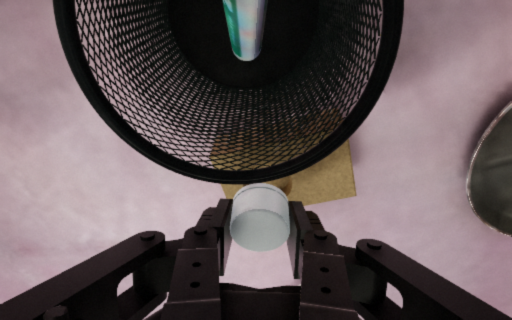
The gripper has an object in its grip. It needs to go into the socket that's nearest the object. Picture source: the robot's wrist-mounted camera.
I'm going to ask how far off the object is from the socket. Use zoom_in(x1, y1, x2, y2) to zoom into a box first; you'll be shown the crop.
zoom_in(180, 110, 320, 250)
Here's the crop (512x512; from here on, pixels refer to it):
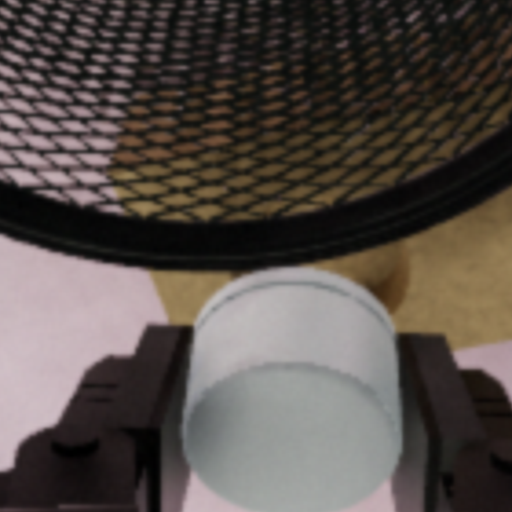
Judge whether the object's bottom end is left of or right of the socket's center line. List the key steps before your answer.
Leading end at (294, 347), socket at (320, 273)
Gap along the axis ≈ 26.7 mm
Pushed straight in, it lands at (297, 243)
Its miss has a component of 23.3 px left
Scale that way ≈ 6.0 px/mm
Offset = 23.3 / 6.0 = 3.9 mm
Answer: Left
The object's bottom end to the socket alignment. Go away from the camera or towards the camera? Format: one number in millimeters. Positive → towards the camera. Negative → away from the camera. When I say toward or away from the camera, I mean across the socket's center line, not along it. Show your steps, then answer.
Leading end at (294, 347), socket at (320, 273)
Gap along the axis ≈ 26.7 mm
Pushed straight in, it lands at (297, 243)
Its miss has a component of 28.9 px towards the camera
Scale that way ≈ 4.93 px/mm
Offset = 28.9 / 4.93 = 5.9 mm
Answer: -5.9
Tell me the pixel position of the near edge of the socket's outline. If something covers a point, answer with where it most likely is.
(322, 196)
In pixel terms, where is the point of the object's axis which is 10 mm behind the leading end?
(292, 396)
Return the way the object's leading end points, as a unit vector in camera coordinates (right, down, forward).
[0.03, -0.55, 0.84]
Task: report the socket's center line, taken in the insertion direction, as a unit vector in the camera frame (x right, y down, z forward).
[0.03, -0.51, 0.86]
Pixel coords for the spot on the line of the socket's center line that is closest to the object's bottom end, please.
(320, 379)
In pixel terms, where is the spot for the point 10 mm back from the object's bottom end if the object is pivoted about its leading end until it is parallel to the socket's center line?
(292, 394)
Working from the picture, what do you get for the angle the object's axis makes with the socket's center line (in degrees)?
2
